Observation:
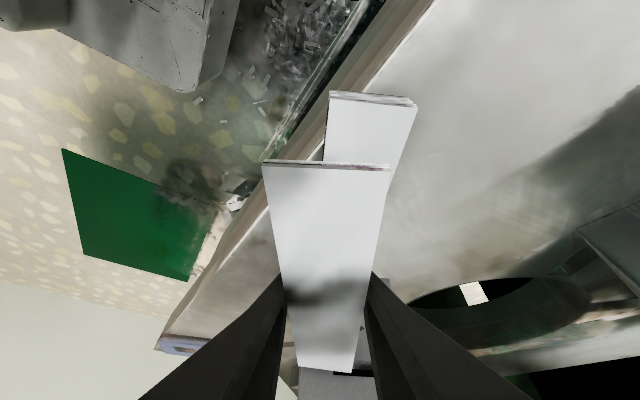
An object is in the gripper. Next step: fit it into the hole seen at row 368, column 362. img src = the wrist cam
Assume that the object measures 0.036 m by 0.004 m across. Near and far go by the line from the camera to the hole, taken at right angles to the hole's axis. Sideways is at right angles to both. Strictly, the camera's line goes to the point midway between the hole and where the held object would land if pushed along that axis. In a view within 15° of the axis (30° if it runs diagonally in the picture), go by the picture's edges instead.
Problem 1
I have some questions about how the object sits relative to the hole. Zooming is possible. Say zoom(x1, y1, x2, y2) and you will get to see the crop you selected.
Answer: zoom(190, 170, 420, 400)
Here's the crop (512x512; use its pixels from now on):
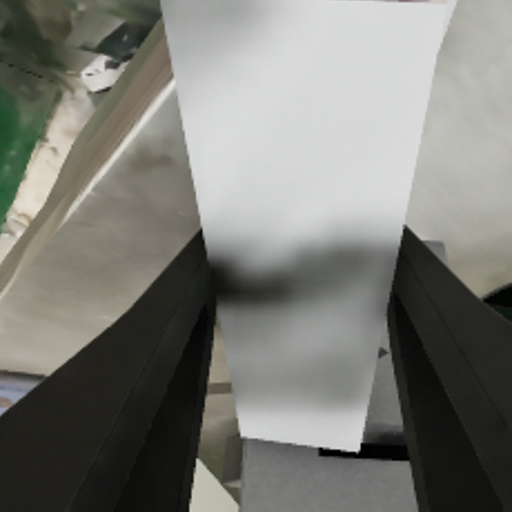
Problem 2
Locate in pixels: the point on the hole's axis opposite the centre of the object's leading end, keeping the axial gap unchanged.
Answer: (385, 439)
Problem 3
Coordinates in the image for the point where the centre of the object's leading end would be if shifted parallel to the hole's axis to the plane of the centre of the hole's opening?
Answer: (299, 438)
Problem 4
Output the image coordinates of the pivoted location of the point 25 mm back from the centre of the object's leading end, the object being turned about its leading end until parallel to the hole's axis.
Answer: (308, 413)
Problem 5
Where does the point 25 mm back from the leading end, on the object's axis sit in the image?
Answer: (299, 402)
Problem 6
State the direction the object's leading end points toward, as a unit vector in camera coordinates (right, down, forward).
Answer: [0.01, 0.81, 0.59]
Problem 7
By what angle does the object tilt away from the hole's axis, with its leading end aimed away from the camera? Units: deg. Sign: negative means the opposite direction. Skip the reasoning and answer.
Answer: -1
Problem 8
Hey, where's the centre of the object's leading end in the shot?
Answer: (299, 436)
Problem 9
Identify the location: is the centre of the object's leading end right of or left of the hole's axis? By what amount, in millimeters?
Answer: Left, 20.7 mm
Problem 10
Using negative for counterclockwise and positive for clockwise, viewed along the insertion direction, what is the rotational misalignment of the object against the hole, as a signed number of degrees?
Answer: +5°
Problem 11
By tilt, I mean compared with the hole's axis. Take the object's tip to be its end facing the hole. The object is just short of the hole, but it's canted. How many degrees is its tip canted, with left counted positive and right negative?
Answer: -8°
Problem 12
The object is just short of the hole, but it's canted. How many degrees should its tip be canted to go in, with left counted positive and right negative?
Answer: +8°
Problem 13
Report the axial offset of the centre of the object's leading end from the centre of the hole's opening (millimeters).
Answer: 2.0 mm
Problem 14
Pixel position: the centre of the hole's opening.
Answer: (384, 441)
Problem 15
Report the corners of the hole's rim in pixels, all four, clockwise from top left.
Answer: (318, 419), (446, 427), (452, 464), (318, 456)
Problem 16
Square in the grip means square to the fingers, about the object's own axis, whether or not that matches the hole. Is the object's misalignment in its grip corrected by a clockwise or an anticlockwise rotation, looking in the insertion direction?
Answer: Anticlockwise
